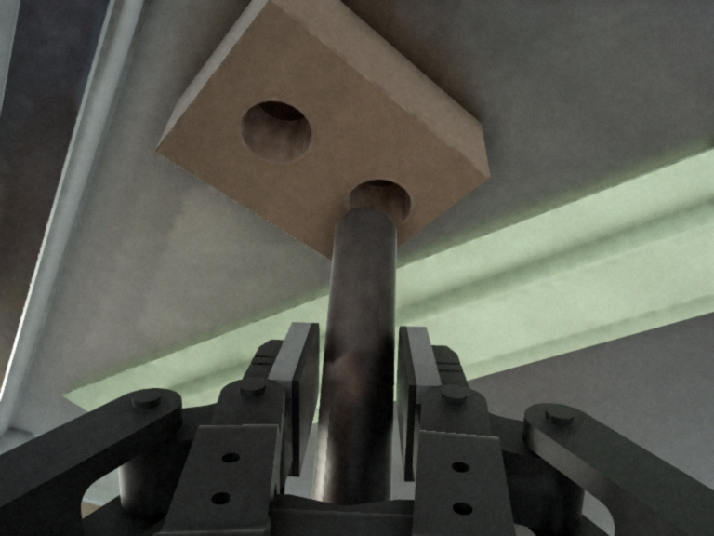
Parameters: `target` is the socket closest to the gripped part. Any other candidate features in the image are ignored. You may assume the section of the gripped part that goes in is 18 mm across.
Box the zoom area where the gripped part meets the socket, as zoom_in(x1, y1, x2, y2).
zoom_in(140, 130, 510, 500)
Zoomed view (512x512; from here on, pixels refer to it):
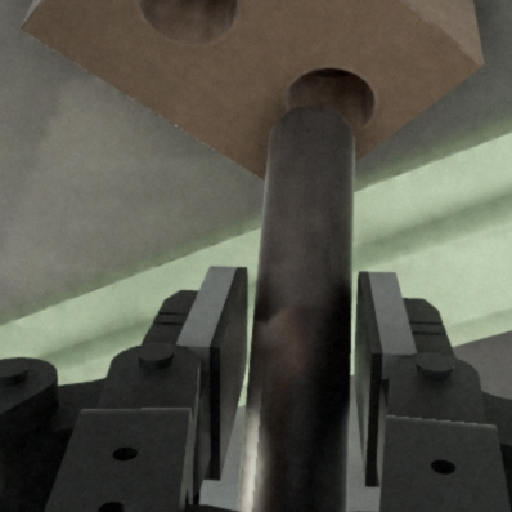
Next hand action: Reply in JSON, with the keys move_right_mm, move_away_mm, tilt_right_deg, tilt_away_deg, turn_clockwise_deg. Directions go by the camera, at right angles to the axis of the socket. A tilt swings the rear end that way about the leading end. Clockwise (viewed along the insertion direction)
{"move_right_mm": 3.6, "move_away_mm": -2.3, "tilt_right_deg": 0, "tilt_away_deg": -16, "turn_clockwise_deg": 0}
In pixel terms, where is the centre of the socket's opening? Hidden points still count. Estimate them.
(330,103)
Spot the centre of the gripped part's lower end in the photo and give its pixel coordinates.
(312,125)
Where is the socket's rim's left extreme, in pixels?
(285,102)
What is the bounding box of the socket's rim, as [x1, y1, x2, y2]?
[286, 68, 374, 136]
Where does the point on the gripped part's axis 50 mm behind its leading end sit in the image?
(300,358)
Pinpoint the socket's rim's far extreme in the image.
(328,137)
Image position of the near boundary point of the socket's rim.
(332,67)
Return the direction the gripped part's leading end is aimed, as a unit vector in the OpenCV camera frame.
[0.05, -0.89, 0.46]
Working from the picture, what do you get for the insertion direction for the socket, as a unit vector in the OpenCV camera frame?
[0.05, -0.72, 0.69]
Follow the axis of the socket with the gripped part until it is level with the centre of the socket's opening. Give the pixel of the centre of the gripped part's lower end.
(313,111)
